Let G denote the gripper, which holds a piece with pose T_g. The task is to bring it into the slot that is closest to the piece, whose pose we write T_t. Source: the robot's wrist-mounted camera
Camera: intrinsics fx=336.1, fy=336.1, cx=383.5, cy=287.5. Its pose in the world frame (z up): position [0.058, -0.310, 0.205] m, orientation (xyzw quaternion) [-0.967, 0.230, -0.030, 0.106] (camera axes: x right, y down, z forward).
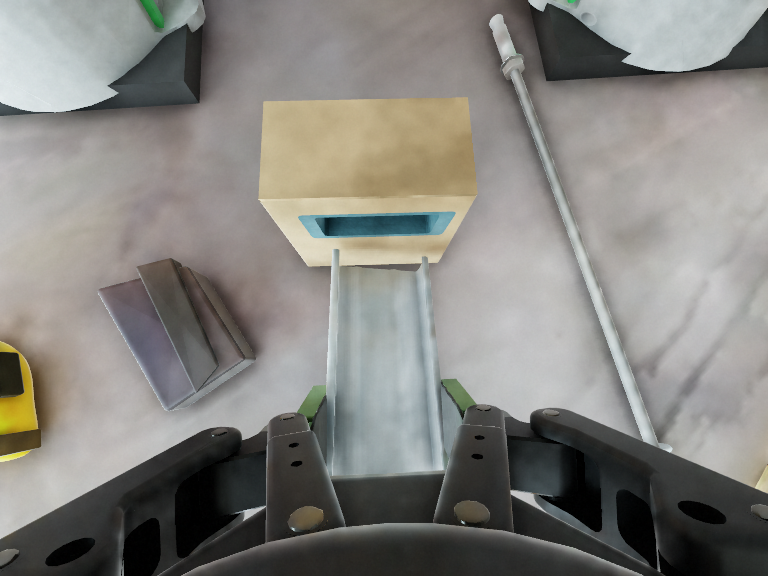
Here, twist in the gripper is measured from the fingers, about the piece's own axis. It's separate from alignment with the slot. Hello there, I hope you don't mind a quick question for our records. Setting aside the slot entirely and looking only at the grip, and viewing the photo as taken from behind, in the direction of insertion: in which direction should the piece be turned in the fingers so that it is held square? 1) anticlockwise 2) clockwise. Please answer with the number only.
1
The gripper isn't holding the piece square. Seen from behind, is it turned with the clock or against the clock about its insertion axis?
It's turned with the clock.
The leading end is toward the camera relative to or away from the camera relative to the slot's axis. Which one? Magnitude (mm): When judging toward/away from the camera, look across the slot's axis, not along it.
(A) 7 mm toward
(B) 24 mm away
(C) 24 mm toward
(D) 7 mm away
B
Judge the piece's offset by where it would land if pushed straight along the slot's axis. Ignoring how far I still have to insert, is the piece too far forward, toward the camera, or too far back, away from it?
It's too far back.
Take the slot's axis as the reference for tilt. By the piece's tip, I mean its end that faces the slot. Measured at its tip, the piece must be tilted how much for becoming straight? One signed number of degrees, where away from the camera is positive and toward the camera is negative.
-14°
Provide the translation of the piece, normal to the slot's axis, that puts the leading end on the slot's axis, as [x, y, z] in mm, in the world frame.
[-0.2, 0.1, 24.1]
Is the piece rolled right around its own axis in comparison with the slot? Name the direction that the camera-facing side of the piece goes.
yes
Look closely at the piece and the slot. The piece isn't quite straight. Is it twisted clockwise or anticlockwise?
clockwise
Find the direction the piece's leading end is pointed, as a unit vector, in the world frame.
[0.41, 0.88, -0.25]
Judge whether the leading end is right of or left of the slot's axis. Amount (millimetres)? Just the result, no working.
0 mm
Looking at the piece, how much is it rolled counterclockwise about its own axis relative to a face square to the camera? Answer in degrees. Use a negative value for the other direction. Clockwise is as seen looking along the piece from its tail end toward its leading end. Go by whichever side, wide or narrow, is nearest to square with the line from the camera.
-12
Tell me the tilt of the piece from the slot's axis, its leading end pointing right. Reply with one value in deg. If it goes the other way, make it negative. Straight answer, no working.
0
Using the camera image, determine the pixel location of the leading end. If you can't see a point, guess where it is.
[378, 261]
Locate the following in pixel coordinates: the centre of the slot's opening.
[377, 226]
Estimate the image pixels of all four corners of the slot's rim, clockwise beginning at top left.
[314, 217], [439, 214], [432, 233], [322, 236]
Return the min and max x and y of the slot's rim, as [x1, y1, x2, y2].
[314, 214, 439, 236]
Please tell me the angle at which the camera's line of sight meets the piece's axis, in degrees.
59
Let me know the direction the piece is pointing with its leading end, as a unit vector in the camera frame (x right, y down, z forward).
[-0.03, -0.89, 0.45]
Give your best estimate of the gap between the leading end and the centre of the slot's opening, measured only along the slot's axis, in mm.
9
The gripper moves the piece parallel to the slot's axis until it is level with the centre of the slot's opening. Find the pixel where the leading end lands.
[378, 244]
